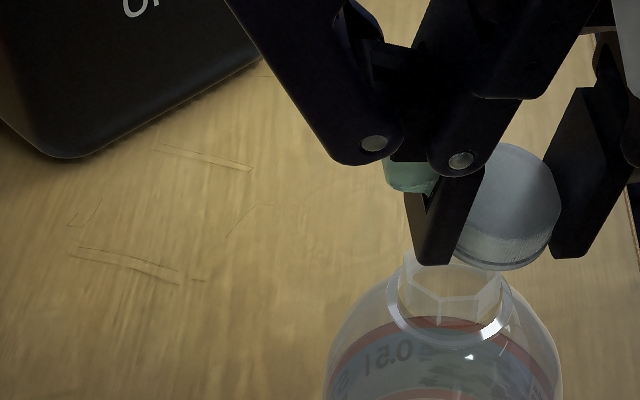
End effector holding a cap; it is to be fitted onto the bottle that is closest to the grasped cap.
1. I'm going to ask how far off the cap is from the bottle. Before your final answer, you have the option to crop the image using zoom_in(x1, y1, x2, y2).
zoom_in(330, 100, 580, 350)
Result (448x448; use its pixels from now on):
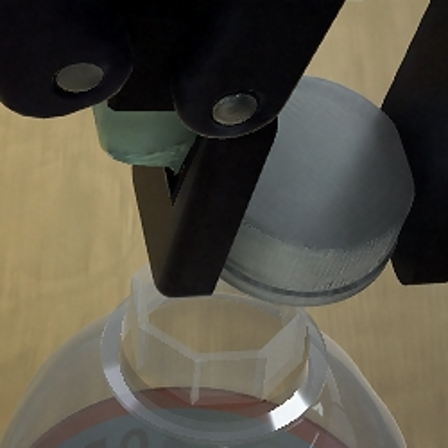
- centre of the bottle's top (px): [218, 296]
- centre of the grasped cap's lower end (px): [285, 211]
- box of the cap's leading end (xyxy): [175, 122, 394, 307]
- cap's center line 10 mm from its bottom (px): [305, 168]
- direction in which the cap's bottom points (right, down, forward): [-0.11, 0.56, 0.82]
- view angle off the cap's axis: 37°
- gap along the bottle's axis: 9.3 mm
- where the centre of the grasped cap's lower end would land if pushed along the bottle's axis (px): [279, 262]
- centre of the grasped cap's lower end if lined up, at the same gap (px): [222, 246]
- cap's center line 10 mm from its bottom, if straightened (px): [292, 154]
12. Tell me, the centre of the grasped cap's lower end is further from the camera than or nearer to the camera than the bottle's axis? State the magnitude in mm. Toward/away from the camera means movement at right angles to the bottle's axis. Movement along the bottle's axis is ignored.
further, 7.6 mm
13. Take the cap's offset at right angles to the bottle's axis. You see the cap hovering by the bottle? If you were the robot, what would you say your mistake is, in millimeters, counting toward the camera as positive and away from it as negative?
-7.6 mm
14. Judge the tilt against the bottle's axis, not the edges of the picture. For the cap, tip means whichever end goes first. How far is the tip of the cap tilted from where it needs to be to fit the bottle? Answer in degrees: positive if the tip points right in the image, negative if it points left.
-10°
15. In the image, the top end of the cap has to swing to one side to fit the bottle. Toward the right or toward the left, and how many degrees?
Toward the left, 10°
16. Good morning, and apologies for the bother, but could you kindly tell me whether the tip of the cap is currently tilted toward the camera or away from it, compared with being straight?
Away
